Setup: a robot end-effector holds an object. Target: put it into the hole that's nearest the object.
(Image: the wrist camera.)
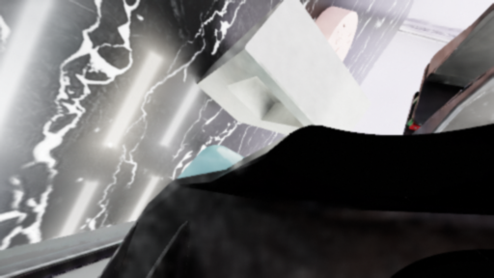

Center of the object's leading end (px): (258, 169)
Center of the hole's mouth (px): (259, 104)
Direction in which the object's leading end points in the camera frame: [0.63, -0.75, 0.18]
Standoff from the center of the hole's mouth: 23.8 mm
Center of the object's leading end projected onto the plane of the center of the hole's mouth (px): (299, 116)

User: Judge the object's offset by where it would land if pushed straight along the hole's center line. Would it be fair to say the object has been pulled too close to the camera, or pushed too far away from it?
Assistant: pulled

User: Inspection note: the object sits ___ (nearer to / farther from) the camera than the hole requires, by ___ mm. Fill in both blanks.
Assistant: Nearer to, 20.0 mm

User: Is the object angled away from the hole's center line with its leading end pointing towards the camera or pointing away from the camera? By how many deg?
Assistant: 5° away

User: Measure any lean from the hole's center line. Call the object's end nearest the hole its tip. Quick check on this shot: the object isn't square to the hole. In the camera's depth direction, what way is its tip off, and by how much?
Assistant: Away from the camera, 5°

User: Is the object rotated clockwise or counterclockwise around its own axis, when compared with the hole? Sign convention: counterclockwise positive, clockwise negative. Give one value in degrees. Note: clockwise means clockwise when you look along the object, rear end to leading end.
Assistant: -2

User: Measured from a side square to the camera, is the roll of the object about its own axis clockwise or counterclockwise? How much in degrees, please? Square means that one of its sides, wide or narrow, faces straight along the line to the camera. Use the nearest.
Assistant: 32° clockwise
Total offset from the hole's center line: 25.4 mm
